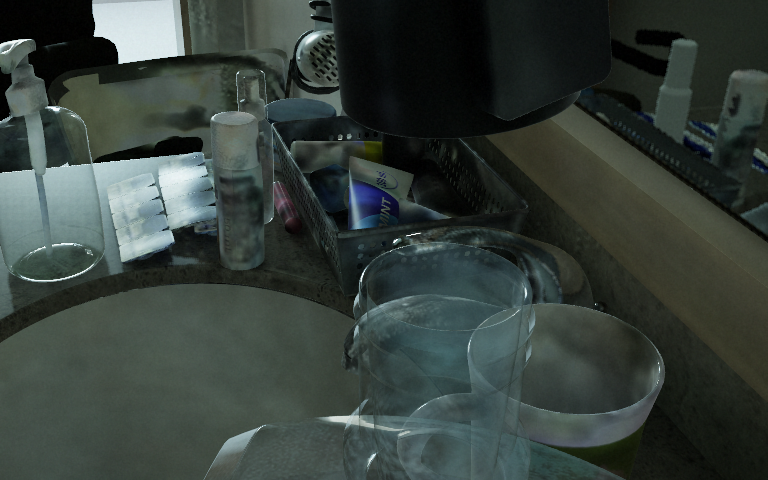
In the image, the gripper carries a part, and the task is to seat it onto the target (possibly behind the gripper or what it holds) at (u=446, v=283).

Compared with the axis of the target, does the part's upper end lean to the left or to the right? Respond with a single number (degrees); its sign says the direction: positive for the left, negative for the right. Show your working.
Lower end at [458, 94]
10 mm back along its center line: [454, 38]
If it were straight, that would be at [461, 38]
The difference has a component of 6.7 px to the left
At about 5.85 px/mm, that's 6.7 / 5.85 = 1.1 mm
Its upper end leans asin(1.1 / 10) = 6° that way, so its lower end points to the right
Answer: 6
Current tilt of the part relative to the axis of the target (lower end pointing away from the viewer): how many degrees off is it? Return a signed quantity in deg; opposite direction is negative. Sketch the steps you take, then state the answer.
If it were straight, the part would be seen about 71° from end-on
It's seen about 70° from end-on
Its upper end leans 71 - 70 = 1° toward the viewer, so its lower end points away from the viewer
Answer: 1
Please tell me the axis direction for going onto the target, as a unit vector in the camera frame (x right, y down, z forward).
[-0.02, 0.88, 0.48]
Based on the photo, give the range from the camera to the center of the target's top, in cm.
17.7 cm
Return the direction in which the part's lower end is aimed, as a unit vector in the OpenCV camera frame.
[0.10, 0.87, 0.48]
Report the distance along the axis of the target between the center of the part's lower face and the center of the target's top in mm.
39.0 mm
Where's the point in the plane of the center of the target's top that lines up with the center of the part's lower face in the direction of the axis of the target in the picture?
[446, 282]
